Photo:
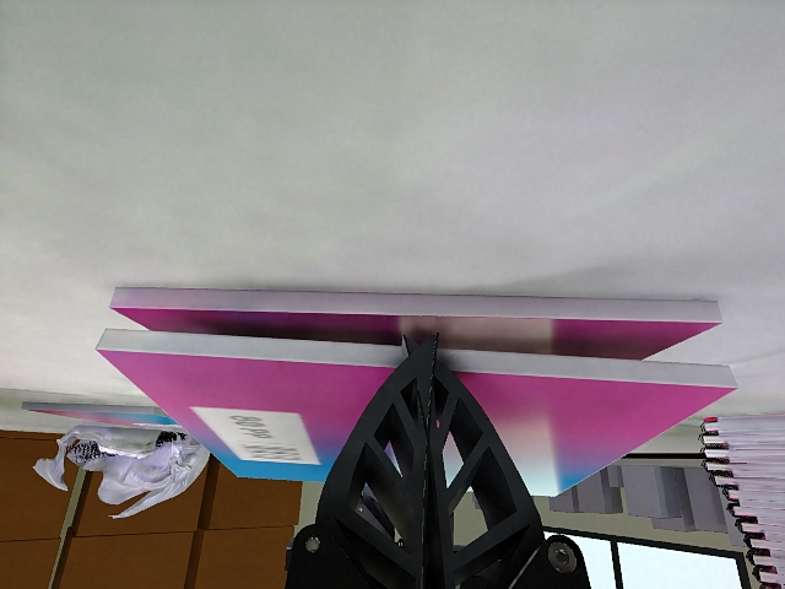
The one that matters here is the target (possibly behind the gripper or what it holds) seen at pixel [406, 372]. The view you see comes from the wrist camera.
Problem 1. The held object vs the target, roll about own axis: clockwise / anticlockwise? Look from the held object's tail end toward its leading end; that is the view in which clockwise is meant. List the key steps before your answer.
Across its leading end, its midline runs from (195, 418) to (612, 444)
Matched to the target, that would run from (198, 421) to (615, 441)
So it's rolled about 2° clockwise
So: clockwise

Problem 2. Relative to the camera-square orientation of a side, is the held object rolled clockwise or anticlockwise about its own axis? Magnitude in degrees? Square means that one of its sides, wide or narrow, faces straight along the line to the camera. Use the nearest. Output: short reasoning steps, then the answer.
Across its leading end, its midline runs from (195, 418) to (612, 444)
Square to the camera, that would run from (198, 421) to (615, 442)
So it's rolled about 2° clockwise
So: clockwise, 2 degrees

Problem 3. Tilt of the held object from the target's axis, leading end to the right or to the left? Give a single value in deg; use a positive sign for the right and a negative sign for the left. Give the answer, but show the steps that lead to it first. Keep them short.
Leading end at (403, 431)
10 mm back along its center line: (402, 453)
If it were straight, that would be at (402, 454)
The difference has a component of 0.3 px to the left
At about 2.19 px/mm, that's 0.3 / 2.19 = 0.1 mm
Its tail end leans asin(0.1 / 10) = 1° that way, so its leading end points to the right
So: 1

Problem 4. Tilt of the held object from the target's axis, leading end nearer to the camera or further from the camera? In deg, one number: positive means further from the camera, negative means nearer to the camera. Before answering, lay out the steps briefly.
If it were straight, the held object would be seen about 86° from end-on
It's seen about 72° from end-on
Its tail end leans 86 - 72 = 14° nearer to the camera, so its leading end points further from the camera
So: 14
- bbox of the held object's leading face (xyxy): [105, 328, 729, 483]
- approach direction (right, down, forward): [0.03, -0.93, 0.37]
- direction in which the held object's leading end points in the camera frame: [0.05, -0.82, 0.58]
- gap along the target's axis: 29.2 mm
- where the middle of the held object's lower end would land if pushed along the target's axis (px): (404, 369)
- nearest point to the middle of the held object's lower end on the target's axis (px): (405, 432)
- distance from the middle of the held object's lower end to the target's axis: 7.3 mm
